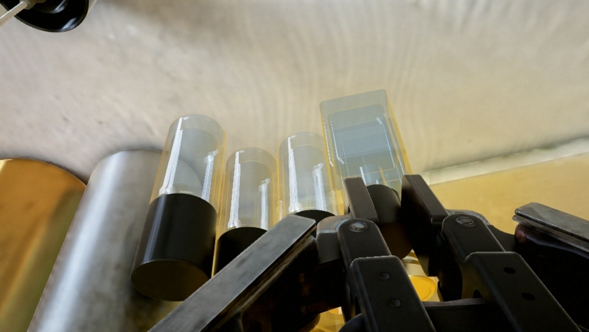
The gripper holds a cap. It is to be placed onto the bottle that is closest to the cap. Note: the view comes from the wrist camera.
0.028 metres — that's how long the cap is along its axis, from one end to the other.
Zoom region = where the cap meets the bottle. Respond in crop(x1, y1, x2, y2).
crop(330, 160, 470, 300)
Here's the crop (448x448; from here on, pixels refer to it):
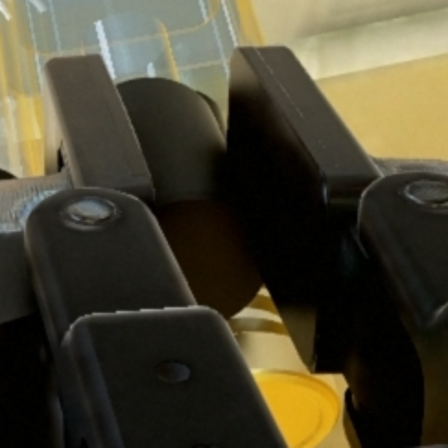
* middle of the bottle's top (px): (137, 102)
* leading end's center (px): (144, 141)
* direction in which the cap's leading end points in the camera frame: [-0.02, -0.45, 0.89]
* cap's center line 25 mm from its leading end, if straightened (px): (180, 301)
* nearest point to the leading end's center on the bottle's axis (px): (148, 152)
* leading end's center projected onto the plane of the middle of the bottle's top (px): (132, 91)
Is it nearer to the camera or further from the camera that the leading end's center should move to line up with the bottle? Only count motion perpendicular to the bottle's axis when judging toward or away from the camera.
further
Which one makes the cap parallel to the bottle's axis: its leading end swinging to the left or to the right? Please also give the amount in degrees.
right, 4°
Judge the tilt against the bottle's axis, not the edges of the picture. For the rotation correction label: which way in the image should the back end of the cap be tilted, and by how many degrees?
Left, 4°
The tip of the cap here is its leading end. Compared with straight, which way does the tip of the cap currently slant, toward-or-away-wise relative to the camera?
Away from the camera
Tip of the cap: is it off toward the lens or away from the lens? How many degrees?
Away from the lens, 17°
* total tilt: 18°
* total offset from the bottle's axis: 2.4 mm
